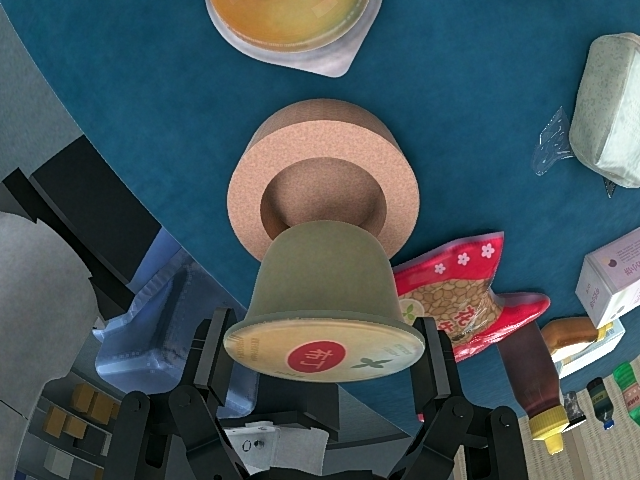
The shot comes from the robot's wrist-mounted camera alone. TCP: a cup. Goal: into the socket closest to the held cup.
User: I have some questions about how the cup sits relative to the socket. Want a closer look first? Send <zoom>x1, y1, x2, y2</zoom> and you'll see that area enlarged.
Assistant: <zoom>160, 90, 460, 390</zoom>
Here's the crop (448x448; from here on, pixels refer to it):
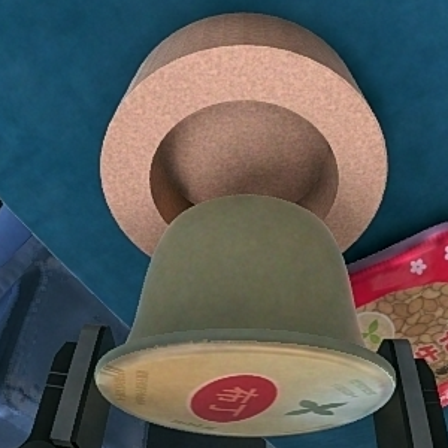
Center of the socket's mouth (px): x=244, y=187
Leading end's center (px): x=248, y=249
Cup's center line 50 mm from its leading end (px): x=244, y=403
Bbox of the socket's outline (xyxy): [149, 100, 337, 256]
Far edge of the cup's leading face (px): x=249, y=294
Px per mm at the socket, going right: 3.0
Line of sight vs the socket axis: 35 degrees
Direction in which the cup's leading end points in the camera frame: [0.03, -0.77, 0.64]
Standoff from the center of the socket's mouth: 19 mm
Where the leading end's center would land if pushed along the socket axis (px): x=247, y=212
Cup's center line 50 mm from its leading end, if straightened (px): x=250, y=390
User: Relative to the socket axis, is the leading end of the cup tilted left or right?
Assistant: Right
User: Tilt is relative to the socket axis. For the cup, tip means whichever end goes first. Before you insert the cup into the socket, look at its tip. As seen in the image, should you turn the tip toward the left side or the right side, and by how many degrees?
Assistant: The left side, 2 degrees
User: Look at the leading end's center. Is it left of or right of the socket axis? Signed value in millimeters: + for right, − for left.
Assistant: +1
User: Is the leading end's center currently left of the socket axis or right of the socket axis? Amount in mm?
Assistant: Right, 1 mm
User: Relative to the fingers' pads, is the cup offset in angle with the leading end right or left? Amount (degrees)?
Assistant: Left, 1 degree
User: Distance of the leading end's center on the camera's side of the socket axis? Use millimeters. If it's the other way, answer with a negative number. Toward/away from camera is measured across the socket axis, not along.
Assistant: -11
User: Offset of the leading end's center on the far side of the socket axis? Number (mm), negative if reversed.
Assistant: +11
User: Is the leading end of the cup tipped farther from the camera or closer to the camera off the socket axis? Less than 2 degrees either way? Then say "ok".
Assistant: Closer
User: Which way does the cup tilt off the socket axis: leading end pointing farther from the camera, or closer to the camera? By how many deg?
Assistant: Closer, 10 degrees
